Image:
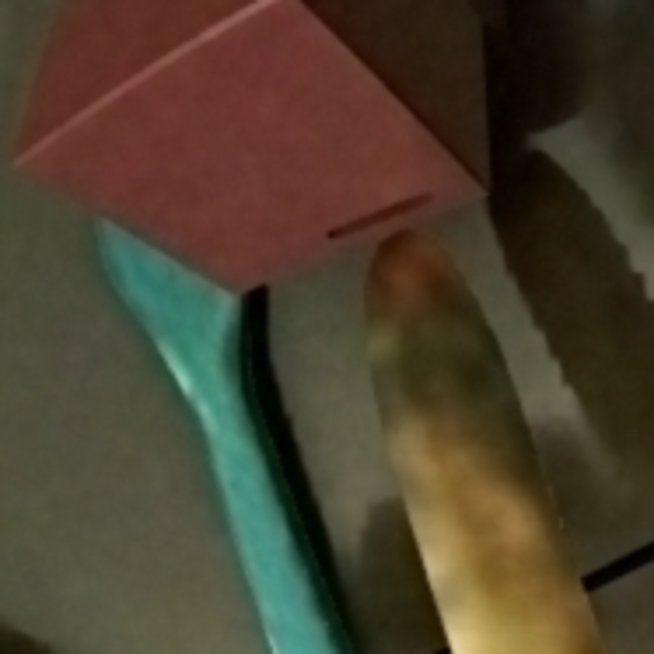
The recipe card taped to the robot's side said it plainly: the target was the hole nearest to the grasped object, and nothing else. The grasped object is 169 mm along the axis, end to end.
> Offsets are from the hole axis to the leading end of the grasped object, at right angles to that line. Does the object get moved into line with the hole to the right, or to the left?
left

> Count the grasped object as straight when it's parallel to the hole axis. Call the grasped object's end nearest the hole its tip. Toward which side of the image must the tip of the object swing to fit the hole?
Right

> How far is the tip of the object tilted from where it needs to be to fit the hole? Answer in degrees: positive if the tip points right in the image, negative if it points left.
-14°

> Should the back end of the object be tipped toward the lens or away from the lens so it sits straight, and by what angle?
Toward the lens, 6°

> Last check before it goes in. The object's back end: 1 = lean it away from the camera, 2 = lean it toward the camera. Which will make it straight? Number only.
2

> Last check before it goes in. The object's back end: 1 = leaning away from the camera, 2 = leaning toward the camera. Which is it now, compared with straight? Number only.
1

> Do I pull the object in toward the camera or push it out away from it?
Pull it in toward the camera, 2.6 mm.

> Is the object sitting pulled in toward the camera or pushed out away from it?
Pushed out away from the camera, 2.6 mm.

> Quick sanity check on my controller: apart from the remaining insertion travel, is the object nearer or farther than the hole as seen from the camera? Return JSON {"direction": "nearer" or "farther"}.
{"direction": "farther"}
